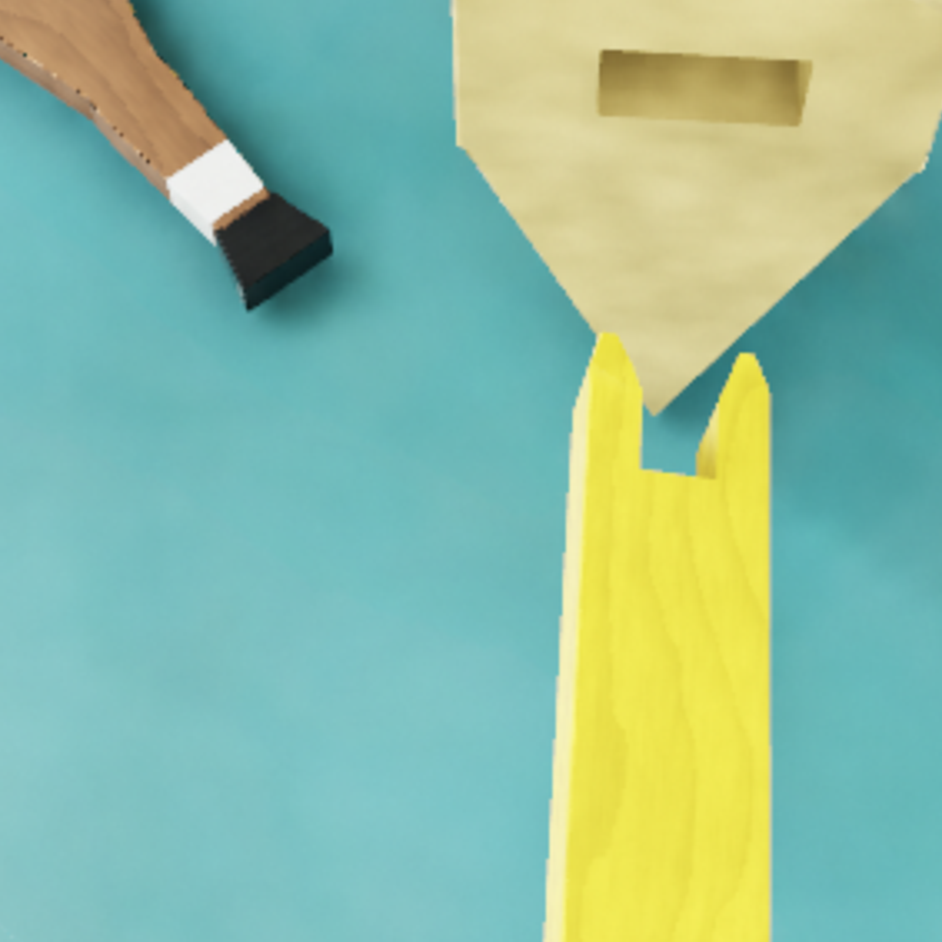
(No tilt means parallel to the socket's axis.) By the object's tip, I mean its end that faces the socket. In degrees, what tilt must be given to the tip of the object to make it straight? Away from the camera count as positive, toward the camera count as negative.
-11°
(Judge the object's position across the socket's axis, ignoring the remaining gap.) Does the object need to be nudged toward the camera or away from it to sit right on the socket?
Toward it
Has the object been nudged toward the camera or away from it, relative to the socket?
Away from it
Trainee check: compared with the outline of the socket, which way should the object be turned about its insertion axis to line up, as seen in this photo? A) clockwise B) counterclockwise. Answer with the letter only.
B
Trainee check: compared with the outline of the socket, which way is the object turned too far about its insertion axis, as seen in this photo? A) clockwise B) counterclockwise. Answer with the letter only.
A
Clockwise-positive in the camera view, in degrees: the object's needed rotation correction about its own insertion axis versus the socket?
-8°
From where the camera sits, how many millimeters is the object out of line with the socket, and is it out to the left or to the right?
3 mm, to the left
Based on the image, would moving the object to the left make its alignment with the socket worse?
Yes
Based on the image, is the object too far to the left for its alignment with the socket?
Yes
